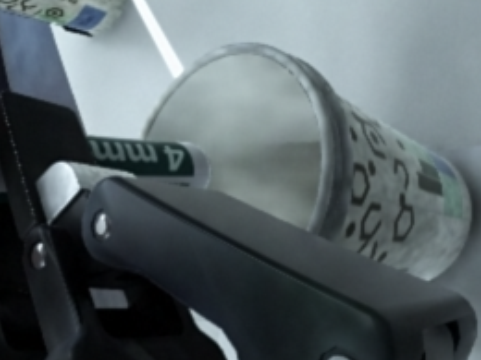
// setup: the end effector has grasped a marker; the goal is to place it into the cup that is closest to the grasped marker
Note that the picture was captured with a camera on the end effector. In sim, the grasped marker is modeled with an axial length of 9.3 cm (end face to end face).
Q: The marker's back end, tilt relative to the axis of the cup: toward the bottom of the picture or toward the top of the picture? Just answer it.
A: Down

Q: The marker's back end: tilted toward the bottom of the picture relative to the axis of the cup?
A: Yes

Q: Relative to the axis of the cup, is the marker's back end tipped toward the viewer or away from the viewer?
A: Toward

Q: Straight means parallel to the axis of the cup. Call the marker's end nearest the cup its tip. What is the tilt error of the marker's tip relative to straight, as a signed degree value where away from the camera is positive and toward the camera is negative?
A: +11°

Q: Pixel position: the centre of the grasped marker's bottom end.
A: [192, 171]

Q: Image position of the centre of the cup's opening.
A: [212, 177]

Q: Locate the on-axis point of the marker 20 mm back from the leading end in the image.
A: [147, 170]

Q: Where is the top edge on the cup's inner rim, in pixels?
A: [242, 49]

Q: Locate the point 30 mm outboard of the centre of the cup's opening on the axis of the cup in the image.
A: [135, 158]

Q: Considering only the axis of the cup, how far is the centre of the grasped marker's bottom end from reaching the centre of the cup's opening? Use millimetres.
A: 8 mm

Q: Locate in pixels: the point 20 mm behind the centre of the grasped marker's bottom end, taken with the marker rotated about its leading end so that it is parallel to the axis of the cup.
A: [141, 158]

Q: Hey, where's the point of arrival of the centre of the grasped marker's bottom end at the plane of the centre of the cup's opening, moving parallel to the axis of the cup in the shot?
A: [210, 175]
